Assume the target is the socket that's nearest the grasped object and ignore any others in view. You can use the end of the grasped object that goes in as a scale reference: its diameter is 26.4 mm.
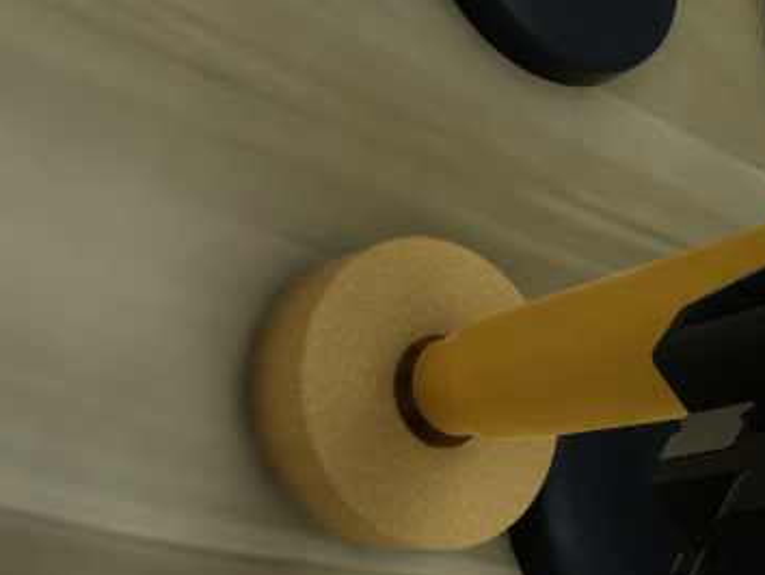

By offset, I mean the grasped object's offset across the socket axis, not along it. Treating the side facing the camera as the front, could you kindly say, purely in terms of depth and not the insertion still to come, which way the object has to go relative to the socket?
Toward the front
